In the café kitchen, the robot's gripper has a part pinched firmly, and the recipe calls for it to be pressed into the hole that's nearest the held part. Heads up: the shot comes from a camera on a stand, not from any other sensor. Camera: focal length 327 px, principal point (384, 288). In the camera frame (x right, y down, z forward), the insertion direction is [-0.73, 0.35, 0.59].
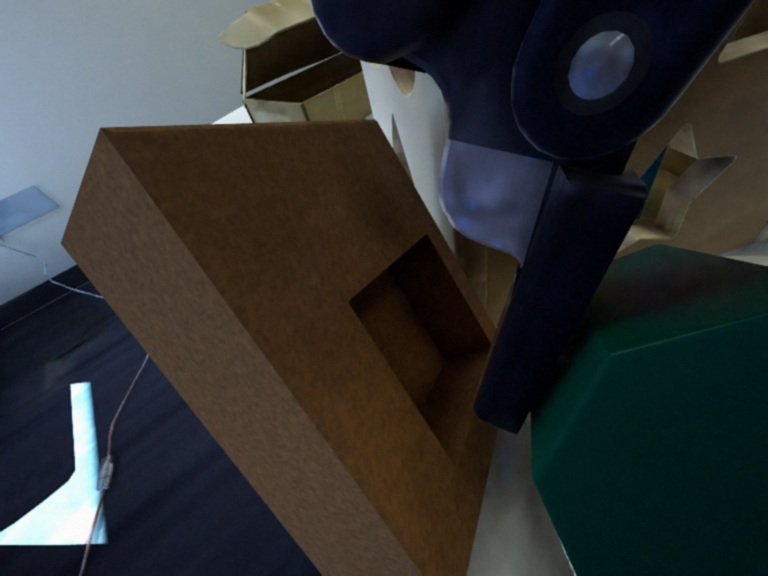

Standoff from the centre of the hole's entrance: 0.0201 m

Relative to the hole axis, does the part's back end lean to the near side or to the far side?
Far side
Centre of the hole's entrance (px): (439, 331)
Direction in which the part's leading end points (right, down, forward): [-0.82, 0.37, 0.44]
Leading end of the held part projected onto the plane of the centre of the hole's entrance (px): (443, 442)
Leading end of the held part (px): (550, 433)

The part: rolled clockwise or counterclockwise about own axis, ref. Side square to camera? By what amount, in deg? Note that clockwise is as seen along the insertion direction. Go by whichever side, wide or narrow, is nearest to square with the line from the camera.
32° counterclockwise

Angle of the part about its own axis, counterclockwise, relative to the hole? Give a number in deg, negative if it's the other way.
-11

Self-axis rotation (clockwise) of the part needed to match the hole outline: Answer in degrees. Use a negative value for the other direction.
-11
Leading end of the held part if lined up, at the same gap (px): (523, 304)

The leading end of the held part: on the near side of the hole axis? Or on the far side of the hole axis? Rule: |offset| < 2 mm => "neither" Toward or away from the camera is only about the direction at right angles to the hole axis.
Near side

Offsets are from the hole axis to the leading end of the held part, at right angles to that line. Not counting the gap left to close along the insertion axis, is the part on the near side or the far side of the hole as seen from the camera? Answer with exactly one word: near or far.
near

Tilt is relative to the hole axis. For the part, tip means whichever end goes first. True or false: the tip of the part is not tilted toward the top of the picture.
True

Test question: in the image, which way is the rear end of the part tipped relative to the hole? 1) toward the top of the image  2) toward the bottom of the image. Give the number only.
1
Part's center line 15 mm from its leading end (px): (663, 415)
